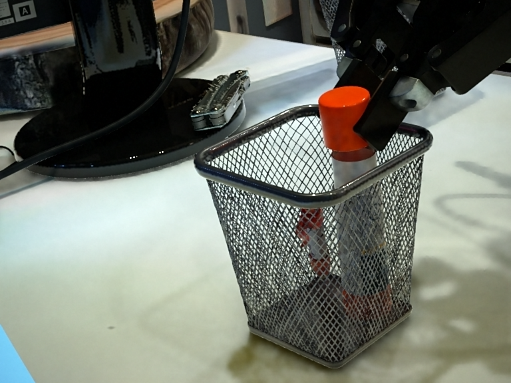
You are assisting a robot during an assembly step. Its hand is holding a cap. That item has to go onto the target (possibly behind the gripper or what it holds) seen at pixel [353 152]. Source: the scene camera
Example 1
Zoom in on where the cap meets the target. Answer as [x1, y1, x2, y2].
[310, 70, 410, 170]
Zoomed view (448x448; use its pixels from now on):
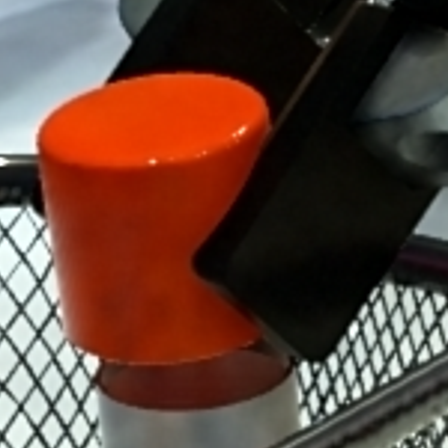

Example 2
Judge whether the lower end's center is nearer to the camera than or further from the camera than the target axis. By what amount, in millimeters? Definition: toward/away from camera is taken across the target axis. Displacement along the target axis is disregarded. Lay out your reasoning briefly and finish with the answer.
Lower end at (177, 313), target at (194, 369)
Gap along the axis ≈ 7.0 mm
Pushed straight on, it lands at (182, 367)
Its miss has a component of 2.7 px further from the camera
Scale that way ≈ 3.38 px/mm
Offset = 2.7 / 3.38 = 0.8 mm
Answer: further, 0.8 mm

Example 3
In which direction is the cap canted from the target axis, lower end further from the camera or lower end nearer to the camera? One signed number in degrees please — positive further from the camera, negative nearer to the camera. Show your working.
If it were straight, the cap would be seen about 67° from end-on
It's seen about 65° from end-on
Its tail end leans 67 - 65 = 2° nearer to the camera, so its lower end points further from the camera
Answer: 2

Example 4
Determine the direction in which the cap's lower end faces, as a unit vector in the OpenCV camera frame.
[0.17, 0.87, 0.46]

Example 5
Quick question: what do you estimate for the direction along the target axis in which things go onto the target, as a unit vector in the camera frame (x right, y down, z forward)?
[0.12, 0.90, 0.43]
